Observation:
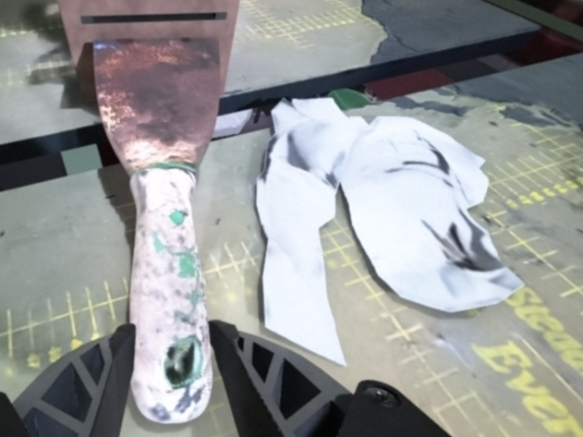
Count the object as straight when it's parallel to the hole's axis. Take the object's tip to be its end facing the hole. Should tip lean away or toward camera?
away

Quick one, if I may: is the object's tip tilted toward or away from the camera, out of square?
Toward

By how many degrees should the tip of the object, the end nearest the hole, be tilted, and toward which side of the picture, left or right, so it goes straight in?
2° to the left

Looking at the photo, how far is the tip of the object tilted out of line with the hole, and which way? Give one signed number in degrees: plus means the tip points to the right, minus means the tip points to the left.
2°

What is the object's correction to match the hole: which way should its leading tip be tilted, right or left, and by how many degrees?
Left, 2 degrees

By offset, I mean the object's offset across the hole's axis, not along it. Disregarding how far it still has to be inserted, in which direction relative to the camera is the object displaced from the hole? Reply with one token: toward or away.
away
